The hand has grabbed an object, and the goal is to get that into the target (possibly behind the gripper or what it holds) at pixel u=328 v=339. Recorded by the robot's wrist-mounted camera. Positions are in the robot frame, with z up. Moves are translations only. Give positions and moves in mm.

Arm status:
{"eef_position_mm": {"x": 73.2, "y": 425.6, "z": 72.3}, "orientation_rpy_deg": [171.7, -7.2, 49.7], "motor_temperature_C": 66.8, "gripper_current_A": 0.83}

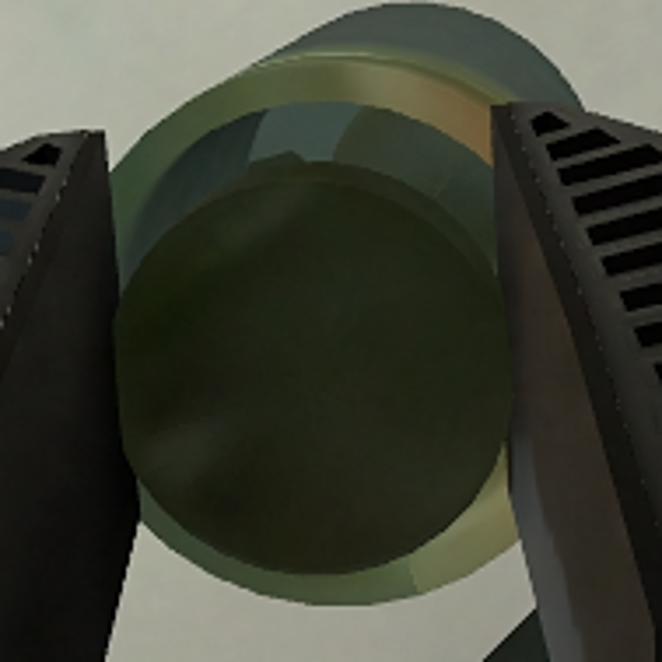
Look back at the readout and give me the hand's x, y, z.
{"x": 73.2, "y": 425.6, "z": 72.3}
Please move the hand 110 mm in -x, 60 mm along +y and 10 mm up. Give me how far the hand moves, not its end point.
{"x": -110.0, "y": 60.0, "z": 10.0}
